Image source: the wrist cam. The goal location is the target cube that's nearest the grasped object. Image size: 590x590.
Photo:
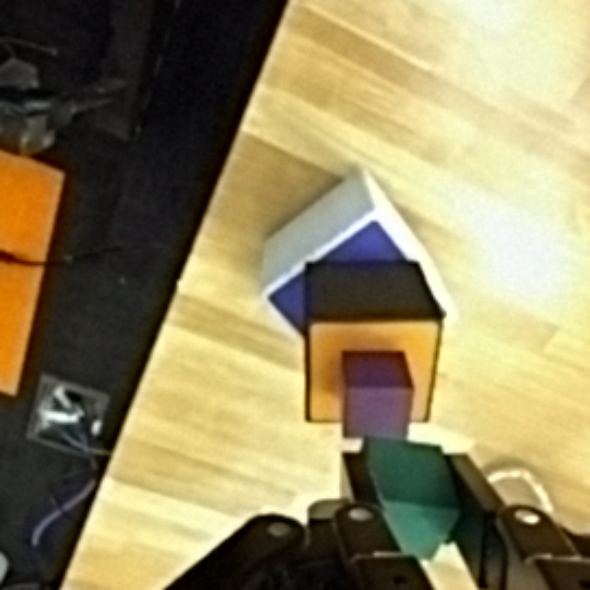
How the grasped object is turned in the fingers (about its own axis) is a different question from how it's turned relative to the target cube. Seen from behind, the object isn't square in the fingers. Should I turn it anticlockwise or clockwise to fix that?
anticlockwise

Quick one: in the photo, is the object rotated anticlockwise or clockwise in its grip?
It's rotated clockwise in its grip.

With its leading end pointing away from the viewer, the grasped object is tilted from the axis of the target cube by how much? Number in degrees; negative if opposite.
-3
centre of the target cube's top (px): (378, 415)

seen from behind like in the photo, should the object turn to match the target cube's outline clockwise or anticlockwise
anticlockwise
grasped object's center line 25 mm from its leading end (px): (404, 532)
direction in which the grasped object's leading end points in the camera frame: [0.03, -0.57, 0.82]
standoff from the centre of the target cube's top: 26.9 mm

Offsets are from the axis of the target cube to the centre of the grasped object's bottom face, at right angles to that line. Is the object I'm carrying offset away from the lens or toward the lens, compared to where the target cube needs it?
It's offset toward the lens.
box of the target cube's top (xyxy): [341, 387, 417, 441]
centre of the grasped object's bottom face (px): (392, 464)
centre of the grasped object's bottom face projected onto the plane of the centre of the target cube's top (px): (382, 410)

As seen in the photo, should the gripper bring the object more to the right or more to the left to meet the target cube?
It should bring it more to the left.

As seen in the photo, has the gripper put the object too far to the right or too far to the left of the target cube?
It has put it too far to the right.
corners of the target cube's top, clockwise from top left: (345, 387), (417, 388), (408, 441), (341, 440)
